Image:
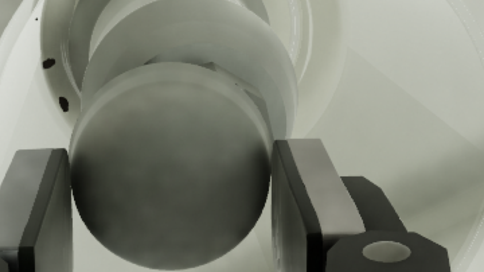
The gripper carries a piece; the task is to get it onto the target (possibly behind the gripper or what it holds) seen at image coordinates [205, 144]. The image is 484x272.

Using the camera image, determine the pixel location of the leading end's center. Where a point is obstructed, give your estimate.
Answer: (170,161)
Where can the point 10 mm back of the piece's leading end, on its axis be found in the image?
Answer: (170,185)
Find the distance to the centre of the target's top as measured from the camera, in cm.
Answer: 18.0 cm
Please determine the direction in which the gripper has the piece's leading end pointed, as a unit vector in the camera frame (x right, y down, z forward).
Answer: [-0.05, -0.26, 0.96]
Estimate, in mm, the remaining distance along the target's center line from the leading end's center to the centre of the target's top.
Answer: 17.2 mm
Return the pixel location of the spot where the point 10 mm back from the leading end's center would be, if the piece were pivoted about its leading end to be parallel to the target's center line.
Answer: (177,185)
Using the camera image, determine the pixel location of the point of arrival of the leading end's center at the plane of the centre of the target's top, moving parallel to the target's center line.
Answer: (161,124)
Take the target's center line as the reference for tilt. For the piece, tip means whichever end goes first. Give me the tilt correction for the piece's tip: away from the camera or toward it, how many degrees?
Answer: Toward the camera, 2.1°
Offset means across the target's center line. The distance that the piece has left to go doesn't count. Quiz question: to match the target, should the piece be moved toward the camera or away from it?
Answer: Away from it
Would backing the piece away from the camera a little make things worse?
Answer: No
